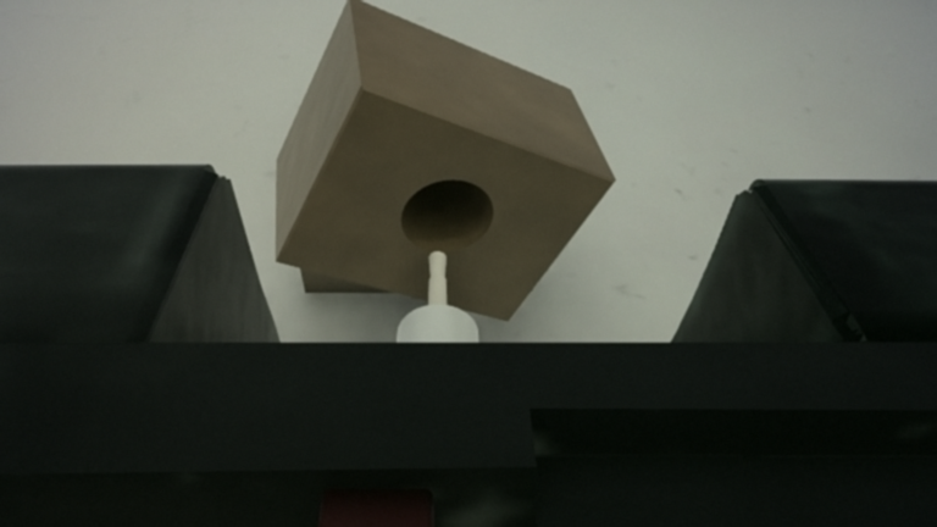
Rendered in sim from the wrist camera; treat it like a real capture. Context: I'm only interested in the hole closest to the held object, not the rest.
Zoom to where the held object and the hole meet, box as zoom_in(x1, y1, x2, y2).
zoom_in(280, 120, 560, 400)
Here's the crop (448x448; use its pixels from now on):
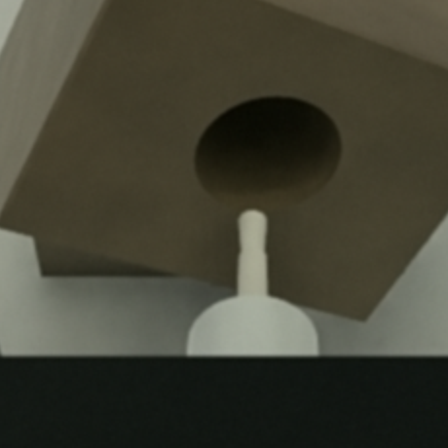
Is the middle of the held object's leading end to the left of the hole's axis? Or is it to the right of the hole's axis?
Left
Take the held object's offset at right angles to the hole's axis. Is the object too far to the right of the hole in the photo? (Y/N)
N
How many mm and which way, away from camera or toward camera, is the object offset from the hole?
7.9 mm away from the camera.
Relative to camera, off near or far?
Far
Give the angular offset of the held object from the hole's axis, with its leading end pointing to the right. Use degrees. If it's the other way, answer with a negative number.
+7
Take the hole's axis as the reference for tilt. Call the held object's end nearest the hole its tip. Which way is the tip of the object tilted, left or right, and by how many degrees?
Right, 7 degrees
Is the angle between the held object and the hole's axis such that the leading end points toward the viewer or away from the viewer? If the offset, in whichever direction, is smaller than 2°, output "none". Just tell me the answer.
Away
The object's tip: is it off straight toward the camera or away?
Away, by 6°.
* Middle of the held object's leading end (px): (252, 216)
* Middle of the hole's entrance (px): (268, 156)
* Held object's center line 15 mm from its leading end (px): (252, 289)
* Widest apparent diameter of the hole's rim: 149 px
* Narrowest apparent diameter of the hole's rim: 113 px
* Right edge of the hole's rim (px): (341, 140)
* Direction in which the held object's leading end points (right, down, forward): [-0.03, -0.62, 0.78]
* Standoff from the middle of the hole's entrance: 2.2 mm
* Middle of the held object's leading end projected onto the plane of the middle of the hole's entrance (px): (250, 205)
